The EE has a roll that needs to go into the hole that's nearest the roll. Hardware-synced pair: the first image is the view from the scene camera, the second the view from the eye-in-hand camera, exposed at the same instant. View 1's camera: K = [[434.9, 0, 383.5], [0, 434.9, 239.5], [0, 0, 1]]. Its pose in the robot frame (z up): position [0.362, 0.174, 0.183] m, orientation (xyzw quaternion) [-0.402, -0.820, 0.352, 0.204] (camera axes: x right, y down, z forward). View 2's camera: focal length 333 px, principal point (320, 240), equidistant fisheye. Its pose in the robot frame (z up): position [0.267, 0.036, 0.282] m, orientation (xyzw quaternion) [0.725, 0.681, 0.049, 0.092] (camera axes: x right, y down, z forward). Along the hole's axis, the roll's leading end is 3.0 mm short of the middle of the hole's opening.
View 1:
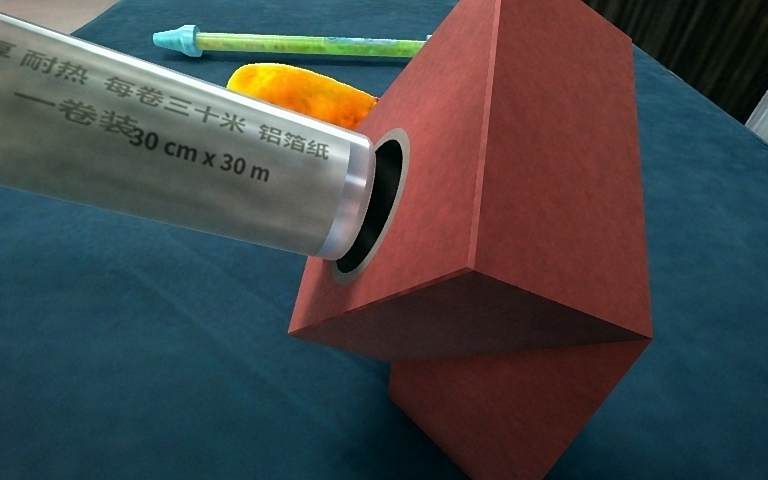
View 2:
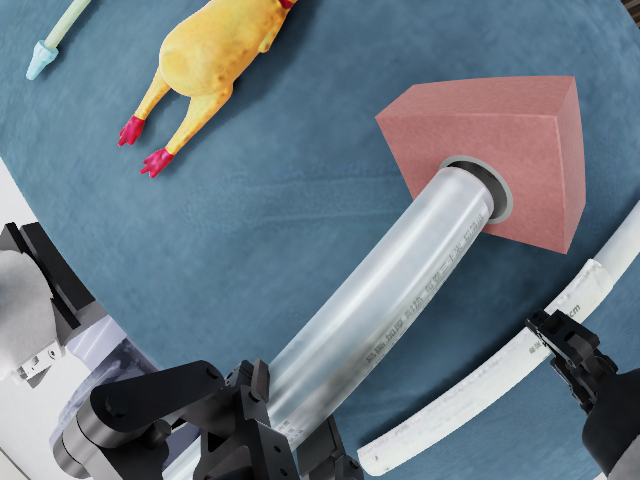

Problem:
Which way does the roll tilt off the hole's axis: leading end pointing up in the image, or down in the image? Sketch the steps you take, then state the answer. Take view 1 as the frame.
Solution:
Leading end at (353, 200)
50 mm back along its center line: (175, 150)
If it were straight, that would be at (181, 130)
The difference has a component of 20.6 px down in the image
At about 3.82 px/mm, that's 20.6 / 3.82 = 5.4 mm
Its tail end leans asin(5.4 / 50) = 6° that way, so its leading end points up in the image
=> Up
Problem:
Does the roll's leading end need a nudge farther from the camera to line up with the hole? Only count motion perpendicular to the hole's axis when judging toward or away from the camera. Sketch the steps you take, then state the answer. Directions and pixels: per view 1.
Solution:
View 1: leading end at (353, 200), hole at (365, 205)
View 2: leading end at (466, 191), hole at (474, 191)
Let g be the gap along the axis, d the offset away from view 1's camera, and s the offset downward in view 1
s ≈ -0.1 mm
In view 1 it looks 4.0 mm out along the axis: 0.95 g + 0.3 d = 4.0
In view 2 it looks -3.8 mm across the axis (right is positive): -0.98 d + 0.19 s = -3.8
Solving: g = 3.0 mm, d = 3.9 mm
=> No
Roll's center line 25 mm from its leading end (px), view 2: (442, 222)
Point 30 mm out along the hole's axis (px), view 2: (448, 227)
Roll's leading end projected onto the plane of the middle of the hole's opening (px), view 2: (468, 187)
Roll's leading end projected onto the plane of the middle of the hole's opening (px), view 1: (362, 203)
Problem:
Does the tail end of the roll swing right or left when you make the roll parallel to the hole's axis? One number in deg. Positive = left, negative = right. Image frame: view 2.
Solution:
0
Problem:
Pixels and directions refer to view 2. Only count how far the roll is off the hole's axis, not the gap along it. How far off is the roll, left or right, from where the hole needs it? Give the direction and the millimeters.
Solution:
3.8 mm left
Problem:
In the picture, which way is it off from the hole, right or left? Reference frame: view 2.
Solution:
left
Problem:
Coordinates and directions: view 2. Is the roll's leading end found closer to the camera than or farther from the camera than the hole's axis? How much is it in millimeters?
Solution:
0.7 mm farther
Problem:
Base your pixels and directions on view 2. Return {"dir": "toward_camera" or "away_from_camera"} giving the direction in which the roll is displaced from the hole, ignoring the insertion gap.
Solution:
{"dir": "away_from_camera"}
